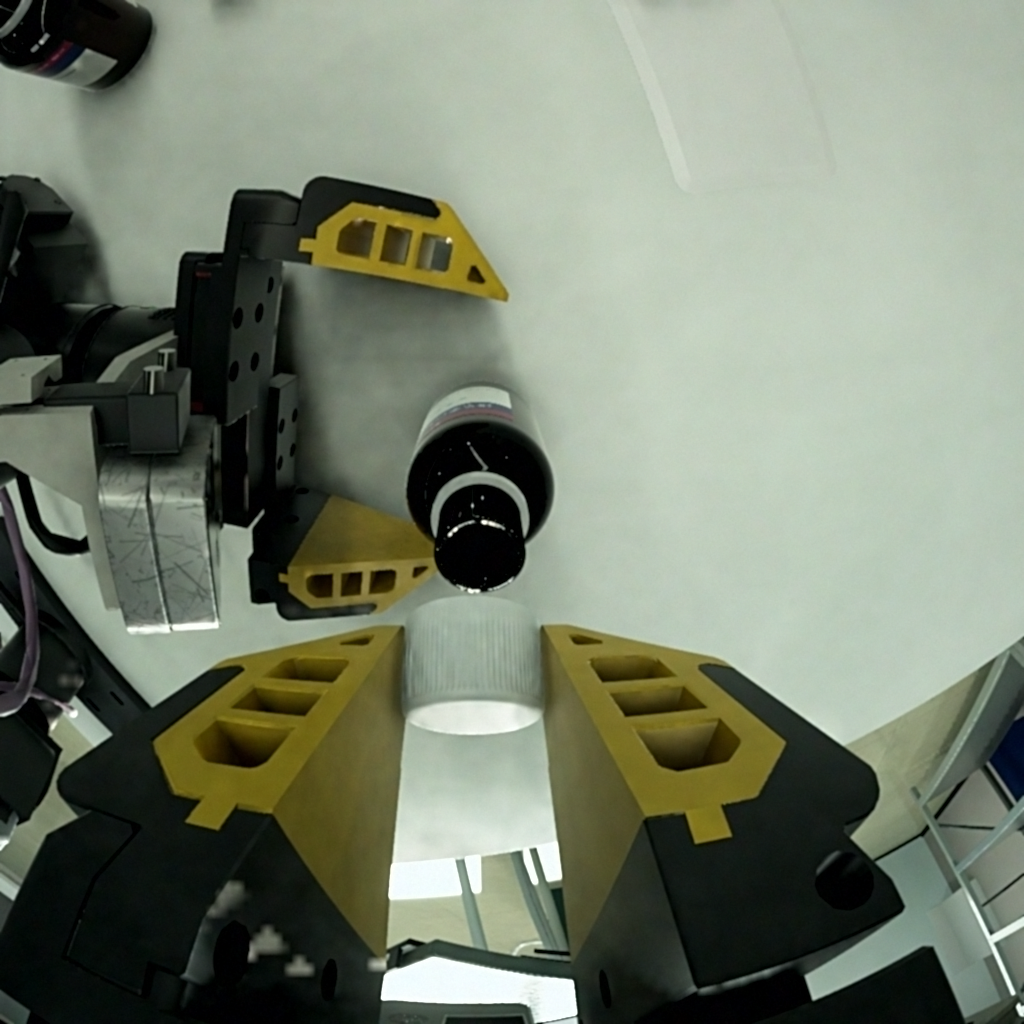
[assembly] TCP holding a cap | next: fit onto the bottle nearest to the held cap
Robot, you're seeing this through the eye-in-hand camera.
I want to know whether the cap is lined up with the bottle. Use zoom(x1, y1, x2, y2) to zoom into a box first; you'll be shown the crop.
zoom(270, 480, 600, 810)
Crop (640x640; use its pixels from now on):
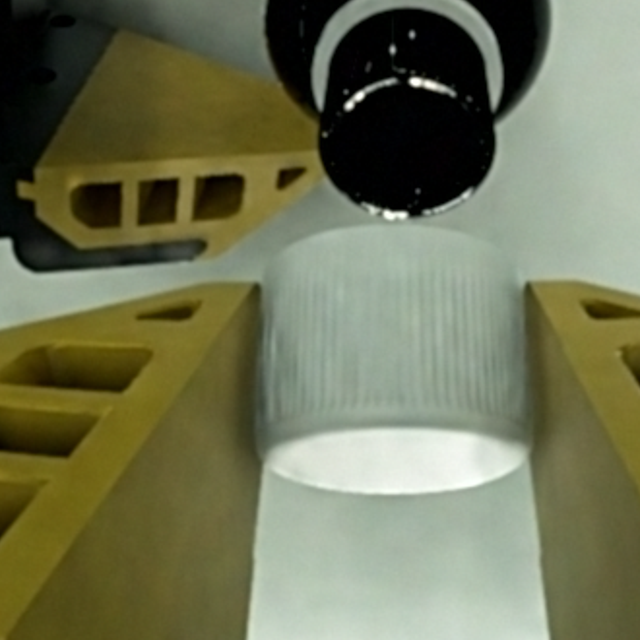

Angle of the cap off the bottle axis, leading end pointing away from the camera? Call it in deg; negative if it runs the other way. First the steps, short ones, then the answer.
Leading end at (391, 285)
10 mm back along its center line: (393, 373)
If it were straight, that would be at (390, 351)
The difference has a component of 28.5 px away from the camera
At about 7.04 px/mm, that's 28.5 / 7.04 = 4.0 mm
Its rear end leans asin(4.0 / 10) = 24° that way, so its leading end points towards the camera
So: -24

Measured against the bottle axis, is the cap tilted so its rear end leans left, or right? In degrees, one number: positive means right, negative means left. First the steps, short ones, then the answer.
Leading end at (391, 285)
10 mm back along its center line: (393, 373)
If it were straight, that would be at (390, 351)
The difference has a component of 2.0 px right
At about 10.09 px/mm, that's 2.0 / 10.09 = 0.2 mm
Its rear end leans asin(0.2 / 10) = 1° that way, so its leading end points left
So: 1

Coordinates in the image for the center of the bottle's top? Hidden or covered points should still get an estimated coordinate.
(407, 146)

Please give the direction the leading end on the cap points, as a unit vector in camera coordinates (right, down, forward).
[-0.05, -0.78, 0.62]

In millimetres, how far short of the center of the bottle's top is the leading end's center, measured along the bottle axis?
27.6 mm

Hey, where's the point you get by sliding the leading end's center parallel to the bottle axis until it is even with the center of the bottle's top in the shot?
(394, 146)

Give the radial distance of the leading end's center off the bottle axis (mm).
1.6
